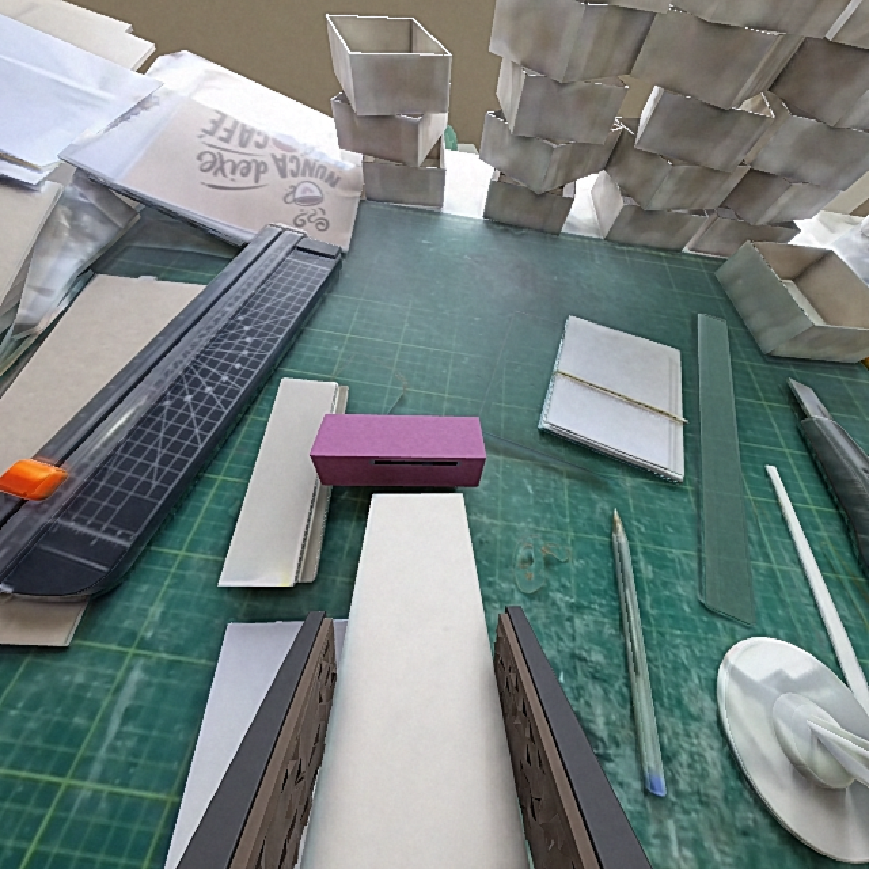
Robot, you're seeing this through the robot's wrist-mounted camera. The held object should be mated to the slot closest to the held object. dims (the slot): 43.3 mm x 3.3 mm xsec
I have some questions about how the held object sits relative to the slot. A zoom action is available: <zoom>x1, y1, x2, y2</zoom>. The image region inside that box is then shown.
<zoom>210, 349, 730, 869</zoom>
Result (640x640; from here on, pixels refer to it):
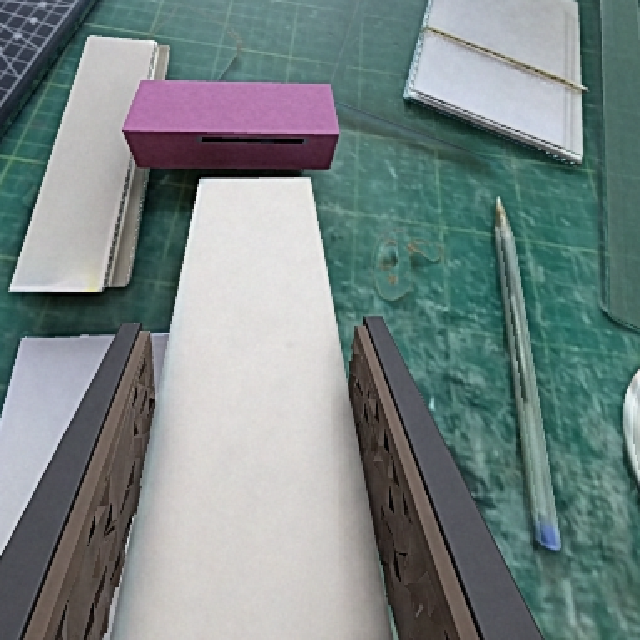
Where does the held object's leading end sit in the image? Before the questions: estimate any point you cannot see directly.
(255, 179)
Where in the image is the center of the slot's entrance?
(252, 140)
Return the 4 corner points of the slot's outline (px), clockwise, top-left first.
(200, 137), (303, 138), (303, 143), (201, 142)
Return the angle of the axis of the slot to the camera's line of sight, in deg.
51
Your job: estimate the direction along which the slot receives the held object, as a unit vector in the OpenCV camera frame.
[-0.02, -0.71, 0.71]
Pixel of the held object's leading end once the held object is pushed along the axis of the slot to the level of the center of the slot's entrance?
(256, 143)
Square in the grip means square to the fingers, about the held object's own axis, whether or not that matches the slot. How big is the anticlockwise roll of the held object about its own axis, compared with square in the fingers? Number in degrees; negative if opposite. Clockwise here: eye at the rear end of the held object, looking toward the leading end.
1
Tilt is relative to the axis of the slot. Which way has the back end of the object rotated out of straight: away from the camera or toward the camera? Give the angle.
Toward the camera, 14°
